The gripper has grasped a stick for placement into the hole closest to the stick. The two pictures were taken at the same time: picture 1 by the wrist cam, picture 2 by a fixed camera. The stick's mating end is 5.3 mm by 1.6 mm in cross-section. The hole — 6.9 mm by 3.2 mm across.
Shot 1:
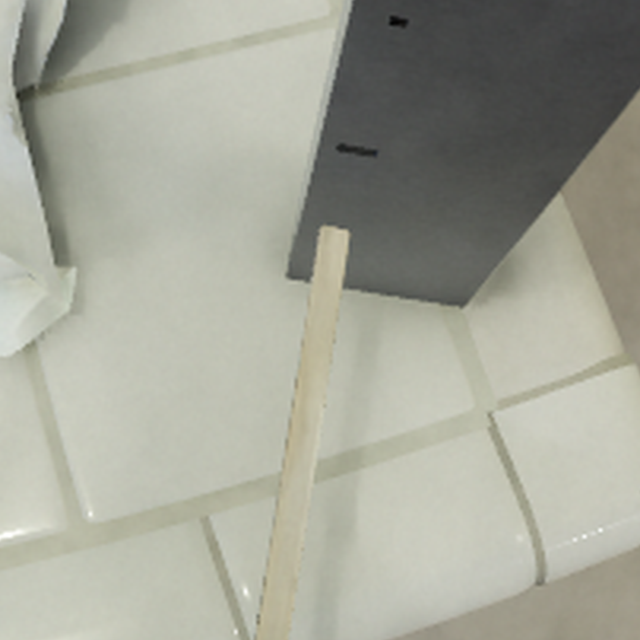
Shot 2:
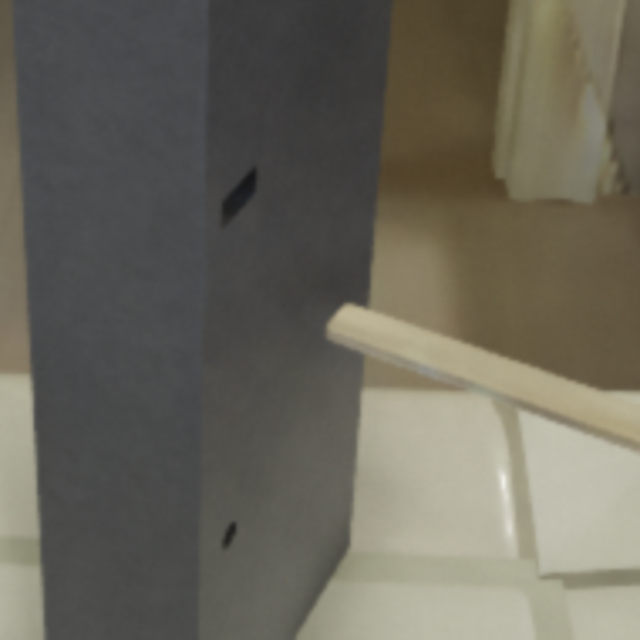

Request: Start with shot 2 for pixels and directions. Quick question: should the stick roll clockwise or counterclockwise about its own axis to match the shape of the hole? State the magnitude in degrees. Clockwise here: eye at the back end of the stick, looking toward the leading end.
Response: Counterclockwise, 7°
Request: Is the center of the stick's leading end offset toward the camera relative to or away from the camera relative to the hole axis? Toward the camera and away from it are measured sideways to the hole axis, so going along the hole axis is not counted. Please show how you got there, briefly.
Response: Shot 2: leading end at [335, 319], hole at [239, 197]
Shot 1: leading end at [335, 228], hole at [357, 150]
Let g be the gap along the axis, d the offset away from shot 2's camera, and s the offset downward in shot 2
s ≈ 7.6 mm
In shot 2 it looks 11.9 mm out along the axis: 0.93 g + 0.37 d - 0.01 s = 11.9
In shot 1 it looks -1.7 mm across the axis (right is positive): 0.71 d - 0.71 s = -1.7
Solving: g = 10.8 mm, d = 5.2 mm
Answer: Away
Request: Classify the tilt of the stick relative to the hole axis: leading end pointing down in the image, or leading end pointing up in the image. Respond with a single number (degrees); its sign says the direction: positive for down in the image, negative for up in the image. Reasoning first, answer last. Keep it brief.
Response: Leading end at [335, 319]
20 mm back along its center line: [543, 400]
If it were straight, that would be at [544, 396]
The difference has a component of 3.8 px down in the image
At about 11.76 px/mm, that's 3.8 / 11.76 = 0.3 mm
Its back end leans asin(0.3 / 20) = 1° that way, so its leading end points up in the image
Answer: -1
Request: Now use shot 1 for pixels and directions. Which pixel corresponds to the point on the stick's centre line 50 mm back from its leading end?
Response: [286, 524]
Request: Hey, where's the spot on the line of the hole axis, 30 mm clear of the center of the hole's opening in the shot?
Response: [331, 326]
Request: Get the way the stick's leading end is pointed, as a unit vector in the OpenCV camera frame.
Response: [0.15, -0.89, 0.43]
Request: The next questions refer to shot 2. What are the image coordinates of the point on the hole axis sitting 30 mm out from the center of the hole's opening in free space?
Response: [550, 303]
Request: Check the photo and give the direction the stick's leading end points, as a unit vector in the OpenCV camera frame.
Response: [-0.87, -0.25, 0.41]
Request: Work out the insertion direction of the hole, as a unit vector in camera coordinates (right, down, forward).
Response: [-0.88, -0.24, 0.41]
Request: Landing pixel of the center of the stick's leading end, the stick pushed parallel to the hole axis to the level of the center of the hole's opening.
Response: [231, 281]
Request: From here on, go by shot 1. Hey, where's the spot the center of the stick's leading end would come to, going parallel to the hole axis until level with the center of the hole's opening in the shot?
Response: [344, 169]
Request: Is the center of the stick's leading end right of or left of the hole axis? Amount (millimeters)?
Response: Left, 1.7 mm
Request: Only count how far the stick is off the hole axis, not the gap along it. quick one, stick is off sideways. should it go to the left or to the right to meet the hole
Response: to the right
